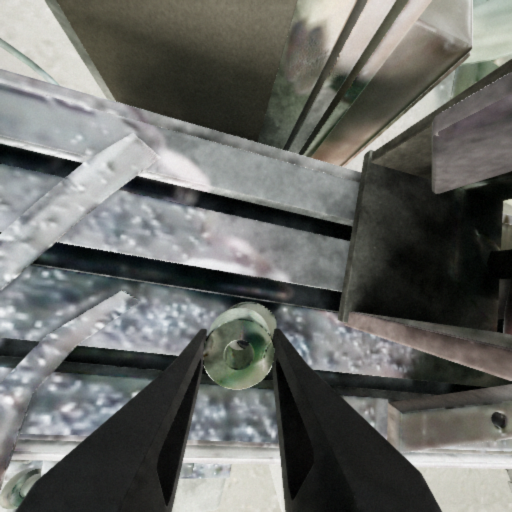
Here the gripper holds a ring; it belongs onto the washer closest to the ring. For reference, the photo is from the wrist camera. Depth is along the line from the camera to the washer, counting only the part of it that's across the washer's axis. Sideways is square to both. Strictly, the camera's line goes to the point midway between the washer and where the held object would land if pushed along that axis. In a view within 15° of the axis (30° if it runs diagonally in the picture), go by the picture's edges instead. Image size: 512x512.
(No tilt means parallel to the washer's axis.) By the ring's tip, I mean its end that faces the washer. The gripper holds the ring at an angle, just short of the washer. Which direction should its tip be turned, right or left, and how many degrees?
Left, 9 degrees

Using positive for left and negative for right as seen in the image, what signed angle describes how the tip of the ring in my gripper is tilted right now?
-9°

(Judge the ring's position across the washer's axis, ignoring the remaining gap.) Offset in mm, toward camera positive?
4.8 mm

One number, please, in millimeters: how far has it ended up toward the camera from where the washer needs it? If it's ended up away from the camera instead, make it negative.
+4.8 mm
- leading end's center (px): x=239, y=337
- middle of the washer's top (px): x=249, y=336
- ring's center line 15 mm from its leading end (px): x=239, y=349
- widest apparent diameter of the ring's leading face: 62 px
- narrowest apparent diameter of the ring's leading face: 59 px
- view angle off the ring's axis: 25°
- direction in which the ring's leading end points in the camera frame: [-0.08, -0.04, 1.00]
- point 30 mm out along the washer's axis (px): x=257, y=352
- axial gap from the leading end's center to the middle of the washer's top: 0.0088 m
